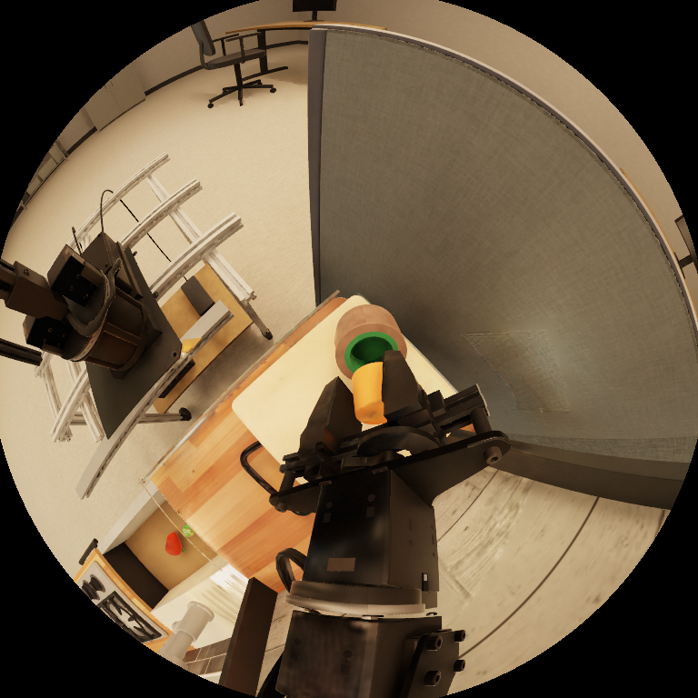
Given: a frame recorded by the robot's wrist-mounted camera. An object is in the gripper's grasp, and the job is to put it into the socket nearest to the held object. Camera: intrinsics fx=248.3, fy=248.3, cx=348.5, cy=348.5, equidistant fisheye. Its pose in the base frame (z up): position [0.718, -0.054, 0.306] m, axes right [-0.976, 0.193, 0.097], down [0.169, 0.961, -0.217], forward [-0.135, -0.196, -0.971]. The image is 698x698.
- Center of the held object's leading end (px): (374, 376)
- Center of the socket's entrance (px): (371, 355)
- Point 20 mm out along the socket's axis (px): (375, 374)
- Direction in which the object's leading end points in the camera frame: [-0.08, -0.70, 0.71]
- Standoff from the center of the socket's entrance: 18.2 mm
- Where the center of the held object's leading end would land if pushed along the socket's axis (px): (371, 359)
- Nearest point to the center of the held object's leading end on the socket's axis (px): (375, 372)
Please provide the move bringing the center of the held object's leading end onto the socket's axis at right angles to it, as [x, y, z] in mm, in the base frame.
[-0.5, -2.0, 1.9]
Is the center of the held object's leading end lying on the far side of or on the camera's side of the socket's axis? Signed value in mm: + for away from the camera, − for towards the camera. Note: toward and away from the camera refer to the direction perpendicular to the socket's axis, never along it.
2.6
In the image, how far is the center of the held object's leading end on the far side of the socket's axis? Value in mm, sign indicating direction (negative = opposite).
2.6
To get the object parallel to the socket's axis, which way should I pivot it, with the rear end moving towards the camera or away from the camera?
Towards
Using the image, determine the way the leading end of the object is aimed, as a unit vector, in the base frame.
[-0.14, -0.83, -0.54]
